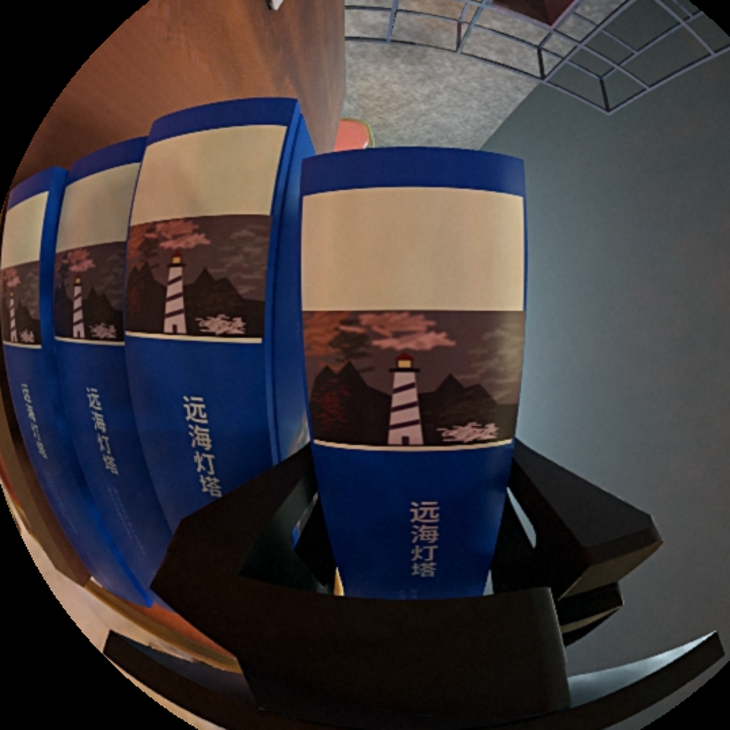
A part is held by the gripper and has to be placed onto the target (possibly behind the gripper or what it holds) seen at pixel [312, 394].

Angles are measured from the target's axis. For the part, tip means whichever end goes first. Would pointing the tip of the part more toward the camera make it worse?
No
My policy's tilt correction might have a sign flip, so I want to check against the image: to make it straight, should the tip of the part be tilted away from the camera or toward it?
The tip should be tilted toward the camera.
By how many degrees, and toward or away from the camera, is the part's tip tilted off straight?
11 degrees, away from the camera.
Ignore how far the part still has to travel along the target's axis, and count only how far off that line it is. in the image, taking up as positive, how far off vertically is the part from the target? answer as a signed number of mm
-22.5 mm
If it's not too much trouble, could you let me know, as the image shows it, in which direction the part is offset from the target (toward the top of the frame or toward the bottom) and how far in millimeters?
Toward the bottom of the frame, 22.5 mm
